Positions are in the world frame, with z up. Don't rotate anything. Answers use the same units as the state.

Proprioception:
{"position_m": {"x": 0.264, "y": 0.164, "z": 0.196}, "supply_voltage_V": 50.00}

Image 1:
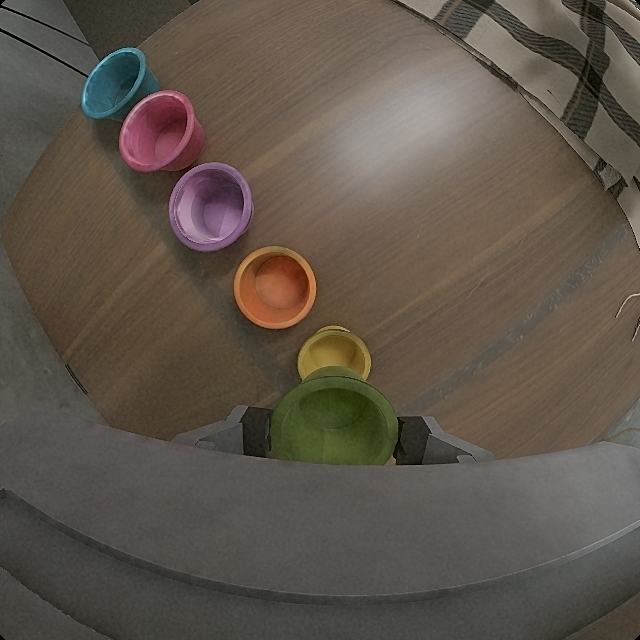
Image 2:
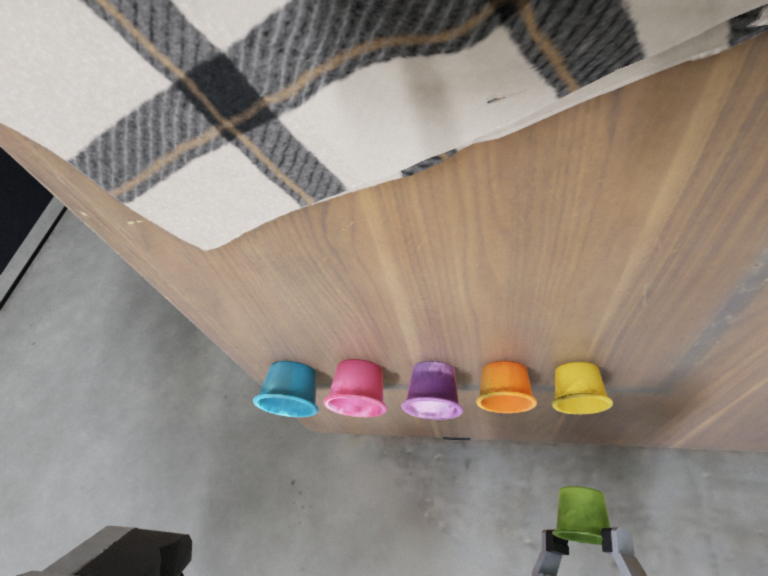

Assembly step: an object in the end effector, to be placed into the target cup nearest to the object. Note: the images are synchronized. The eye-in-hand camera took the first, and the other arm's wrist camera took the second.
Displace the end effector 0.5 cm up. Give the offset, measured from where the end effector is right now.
{"x": 0.000, "y": 0.000, "z": 0.005}
